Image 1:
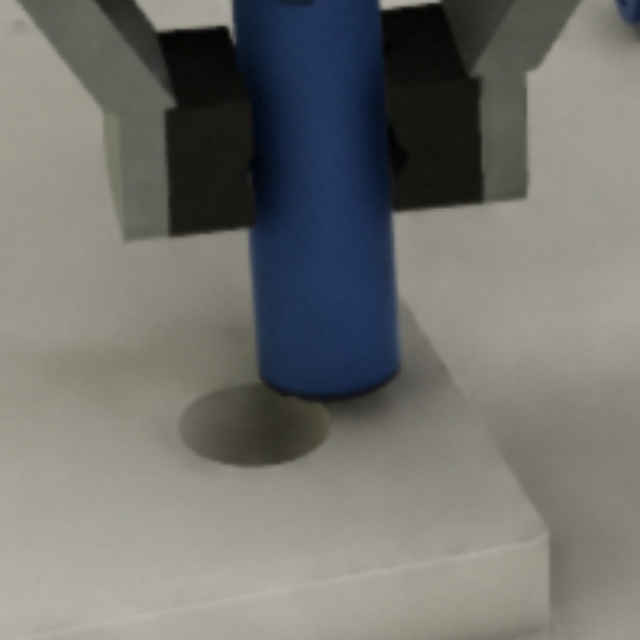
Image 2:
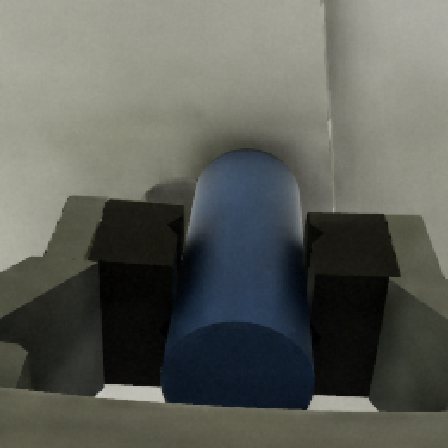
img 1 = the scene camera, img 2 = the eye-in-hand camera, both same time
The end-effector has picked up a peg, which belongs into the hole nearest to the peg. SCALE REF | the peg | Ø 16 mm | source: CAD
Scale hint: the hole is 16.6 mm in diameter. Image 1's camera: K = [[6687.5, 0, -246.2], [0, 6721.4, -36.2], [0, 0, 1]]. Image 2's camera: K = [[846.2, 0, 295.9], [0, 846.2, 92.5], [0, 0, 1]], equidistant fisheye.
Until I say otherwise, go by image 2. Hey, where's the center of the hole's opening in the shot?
[185, 225]

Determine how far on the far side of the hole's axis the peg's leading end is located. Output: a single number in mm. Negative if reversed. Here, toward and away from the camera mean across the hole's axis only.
-7

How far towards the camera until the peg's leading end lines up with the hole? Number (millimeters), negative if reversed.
-7

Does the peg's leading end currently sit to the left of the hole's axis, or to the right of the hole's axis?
right

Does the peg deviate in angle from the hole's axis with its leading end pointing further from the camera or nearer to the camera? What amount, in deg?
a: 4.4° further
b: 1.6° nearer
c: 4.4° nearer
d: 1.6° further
a

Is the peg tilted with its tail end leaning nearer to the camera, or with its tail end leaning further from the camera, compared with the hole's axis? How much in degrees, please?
4.4° nearer

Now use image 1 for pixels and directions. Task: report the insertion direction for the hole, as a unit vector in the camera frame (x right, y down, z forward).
[0.07, 0.88, 0.47]

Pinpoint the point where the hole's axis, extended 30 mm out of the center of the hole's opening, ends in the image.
[246, 188]

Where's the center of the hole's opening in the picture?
[254, 424]

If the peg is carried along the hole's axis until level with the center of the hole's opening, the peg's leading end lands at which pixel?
[330, 382]

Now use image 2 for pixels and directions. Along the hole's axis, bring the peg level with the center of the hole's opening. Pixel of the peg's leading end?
[247, 190]

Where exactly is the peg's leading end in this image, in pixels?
[247, 195]

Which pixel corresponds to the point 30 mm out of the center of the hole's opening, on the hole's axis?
[170, 343]

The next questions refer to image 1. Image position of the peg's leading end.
[329, 370]

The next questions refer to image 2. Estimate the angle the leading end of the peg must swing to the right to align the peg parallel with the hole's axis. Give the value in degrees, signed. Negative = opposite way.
-1.4

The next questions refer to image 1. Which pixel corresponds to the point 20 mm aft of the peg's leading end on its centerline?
[319, 208]

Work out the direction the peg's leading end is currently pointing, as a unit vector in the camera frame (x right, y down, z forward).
[0.09, 0.91, 0.40]

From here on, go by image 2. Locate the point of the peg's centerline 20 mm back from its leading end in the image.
[243, 257]

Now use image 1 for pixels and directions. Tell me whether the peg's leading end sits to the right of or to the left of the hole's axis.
right

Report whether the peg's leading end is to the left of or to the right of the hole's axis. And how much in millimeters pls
8 mm right
